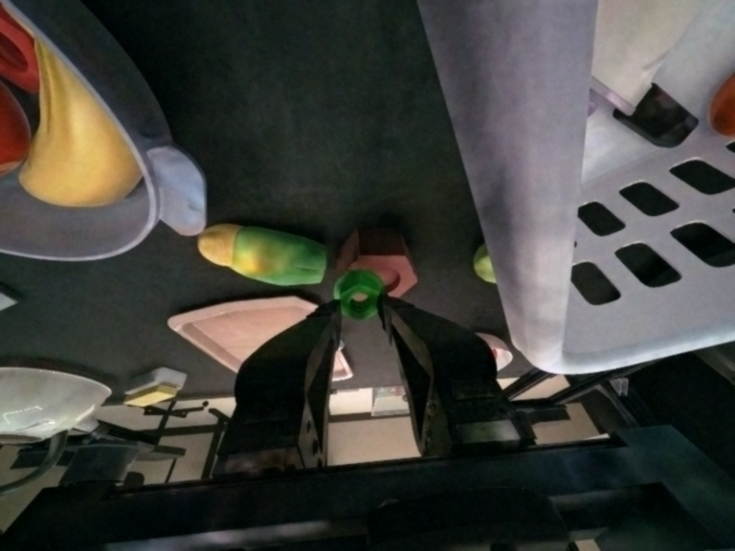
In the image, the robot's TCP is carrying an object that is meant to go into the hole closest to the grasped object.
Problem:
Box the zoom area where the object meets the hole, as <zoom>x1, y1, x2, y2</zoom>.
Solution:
<zoom>280, 180, 440, 340</zoom>
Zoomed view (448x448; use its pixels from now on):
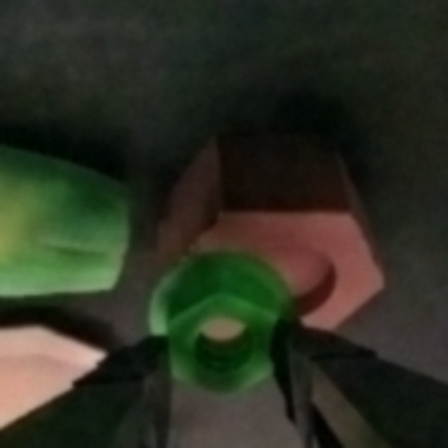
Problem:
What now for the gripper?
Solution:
Tilt the object's tail end 21.6° farther from the camera, pivoting on its leading end. Shift the object 1.40 cm right and 1.94 cm farther from the camera. Then slide it straight in.
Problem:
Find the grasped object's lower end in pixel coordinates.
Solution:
(221, 315)
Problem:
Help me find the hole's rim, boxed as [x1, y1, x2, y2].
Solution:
[212, 241, 336, 324]
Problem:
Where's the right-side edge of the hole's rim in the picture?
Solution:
(337, 278)
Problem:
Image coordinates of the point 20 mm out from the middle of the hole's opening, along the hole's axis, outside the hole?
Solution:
(283, 345)
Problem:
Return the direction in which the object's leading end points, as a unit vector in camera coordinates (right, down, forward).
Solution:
[-0.07, -0.44, 0.90]
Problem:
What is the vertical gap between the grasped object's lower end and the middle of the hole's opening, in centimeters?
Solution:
2.37 cm
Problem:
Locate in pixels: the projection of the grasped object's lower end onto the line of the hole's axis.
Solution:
(285, 357)
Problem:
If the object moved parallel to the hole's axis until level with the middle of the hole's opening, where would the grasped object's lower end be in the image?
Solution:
(216, 242)
